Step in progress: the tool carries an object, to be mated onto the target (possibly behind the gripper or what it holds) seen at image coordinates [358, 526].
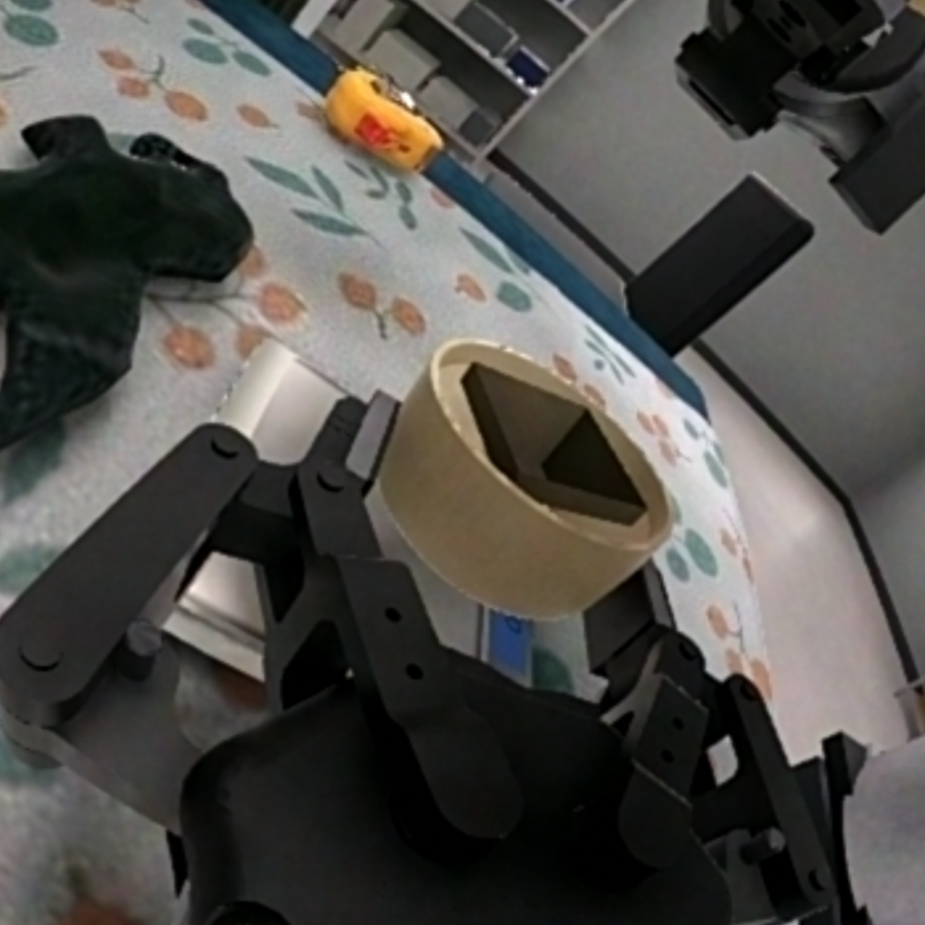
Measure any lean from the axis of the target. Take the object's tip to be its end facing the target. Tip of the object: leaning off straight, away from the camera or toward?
Toward
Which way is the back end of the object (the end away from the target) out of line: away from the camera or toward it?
Away from the camera
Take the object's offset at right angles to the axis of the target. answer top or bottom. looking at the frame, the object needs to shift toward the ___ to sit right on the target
top
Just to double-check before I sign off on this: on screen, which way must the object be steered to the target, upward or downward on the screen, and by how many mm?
Upward, 19 mm
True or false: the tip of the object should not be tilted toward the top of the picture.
False
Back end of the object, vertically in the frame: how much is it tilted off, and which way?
11°, up
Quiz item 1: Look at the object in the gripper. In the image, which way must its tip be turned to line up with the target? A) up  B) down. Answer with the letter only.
A
